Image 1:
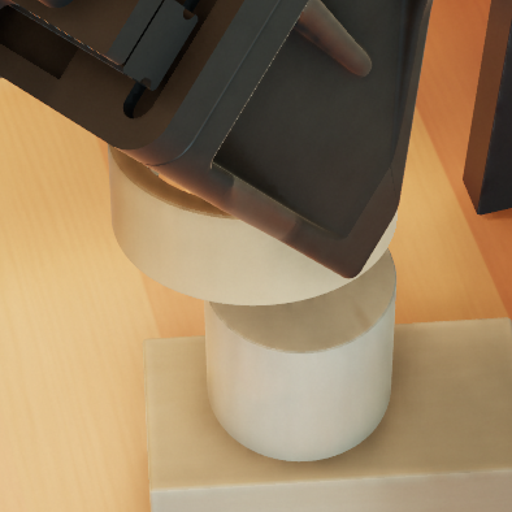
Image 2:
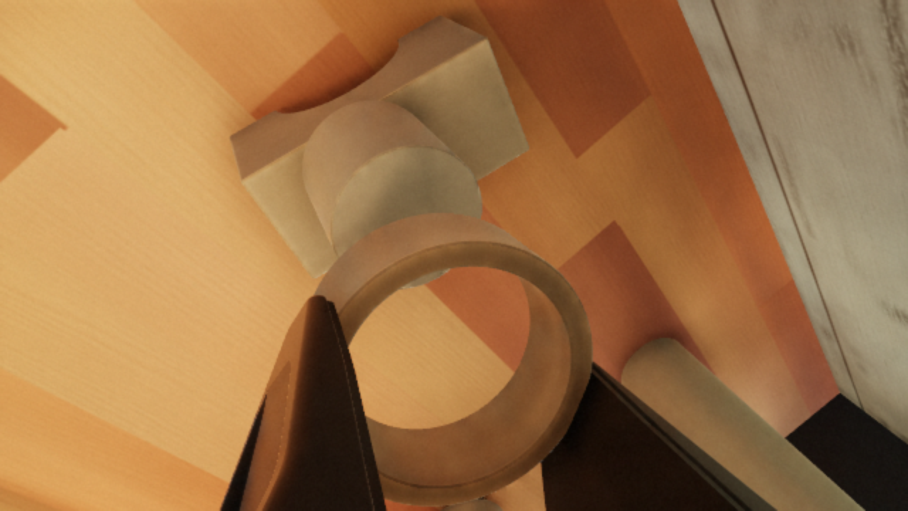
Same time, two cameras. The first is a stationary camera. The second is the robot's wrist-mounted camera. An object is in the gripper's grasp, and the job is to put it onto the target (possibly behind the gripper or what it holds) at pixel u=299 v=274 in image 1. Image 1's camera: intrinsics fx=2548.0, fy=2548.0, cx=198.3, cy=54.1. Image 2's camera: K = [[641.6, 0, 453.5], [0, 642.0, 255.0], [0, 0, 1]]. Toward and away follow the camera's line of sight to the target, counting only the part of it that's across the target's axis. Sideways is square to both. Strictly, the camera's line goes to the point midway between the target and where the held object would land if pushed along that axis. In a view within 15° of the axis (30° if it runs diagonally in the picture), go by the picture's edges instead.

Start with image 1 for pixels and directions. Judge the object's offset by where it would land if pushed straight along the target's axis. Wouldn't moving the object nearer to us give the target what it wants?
No
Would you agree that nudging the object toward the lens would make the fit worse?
Yes
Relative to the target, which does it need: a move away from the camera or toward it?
away
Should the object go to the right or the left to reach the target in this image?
The right
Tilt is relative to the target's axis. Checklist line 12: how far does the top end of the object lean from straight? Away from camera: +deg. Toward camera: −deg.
12°
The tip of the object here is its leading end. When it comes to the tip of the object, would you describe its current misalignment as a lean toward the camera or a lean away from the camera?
Toward
